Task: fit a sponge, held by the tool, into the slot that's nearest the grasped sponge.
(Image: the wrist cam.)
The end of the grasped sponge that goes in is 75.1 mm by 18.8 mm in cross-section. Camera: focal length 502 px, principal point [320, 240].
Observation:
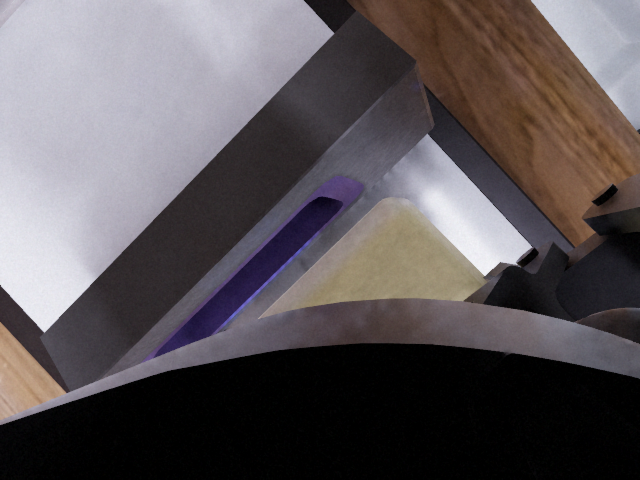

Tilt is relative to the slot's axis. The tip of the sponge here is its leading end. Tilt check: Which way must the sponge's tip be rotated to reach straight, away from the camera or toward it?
The tip must be rotated 5° away from the camera.
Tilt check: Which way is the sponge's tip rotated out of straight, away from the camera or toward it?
The tip is rotated 5° toward the camera.
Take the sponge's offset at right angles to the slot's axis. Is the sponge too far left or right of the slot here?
right
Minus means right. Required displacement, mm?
17 mm
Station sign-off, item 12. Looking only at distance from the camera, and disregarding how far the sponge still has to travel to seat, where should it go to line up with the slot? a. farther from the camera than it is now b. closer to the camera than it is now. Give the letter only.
a
